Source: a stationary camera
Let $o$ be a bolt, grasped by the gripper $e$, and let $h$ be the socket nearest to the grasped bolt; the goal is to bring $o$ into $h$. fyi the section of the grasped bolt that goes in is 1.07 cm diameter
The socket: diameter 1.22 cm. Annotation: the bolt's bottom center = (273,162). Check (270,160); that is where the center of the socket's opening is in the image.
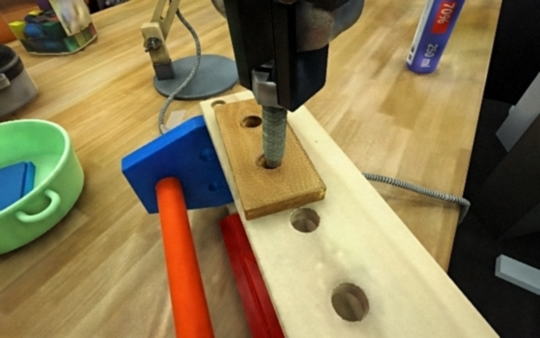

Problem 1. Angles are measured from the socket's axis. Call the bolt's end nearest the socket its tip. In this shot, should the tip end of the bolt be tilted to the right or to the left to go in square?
It should be tilted to the right.
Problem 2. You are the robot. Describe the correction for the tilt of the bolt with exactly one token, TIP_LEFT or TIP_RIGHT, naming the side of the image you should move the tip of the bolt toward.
TIP_RIGHT
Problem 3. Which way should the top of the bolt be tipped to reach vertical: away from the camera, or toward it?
away
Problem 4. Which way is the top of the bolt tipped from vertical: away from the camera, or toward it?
toward
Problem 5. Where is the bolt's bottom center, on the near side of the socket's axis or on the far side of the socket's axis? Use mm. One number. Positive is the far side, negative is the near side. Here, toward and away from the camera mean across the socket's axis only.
-4.3
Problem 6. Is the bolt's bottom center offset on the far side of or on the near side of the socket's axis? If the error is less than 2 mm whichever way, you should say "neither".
Near side
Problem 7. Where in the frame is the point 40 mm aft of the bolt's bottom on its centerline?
(275,96)
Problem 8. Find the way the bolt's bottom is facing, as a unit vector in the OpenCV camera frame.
[-0.01, 0.66, 0.75]
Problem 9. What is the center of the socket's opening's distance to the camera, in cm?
14.7 cm
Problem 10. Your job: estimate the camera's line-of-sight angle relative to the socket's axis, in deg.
45°
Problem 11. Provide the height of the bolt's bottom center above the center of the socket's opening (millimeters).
2.6 mm
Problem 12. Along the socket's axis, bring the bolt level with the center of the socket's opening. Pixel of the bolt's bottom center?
(273,166)
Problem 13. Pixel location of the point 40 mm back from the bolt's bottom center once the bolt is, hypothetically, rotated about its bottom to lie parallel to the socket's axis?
(270,94)
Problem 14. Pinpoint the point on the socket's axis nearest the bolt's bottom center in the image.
(269,157)
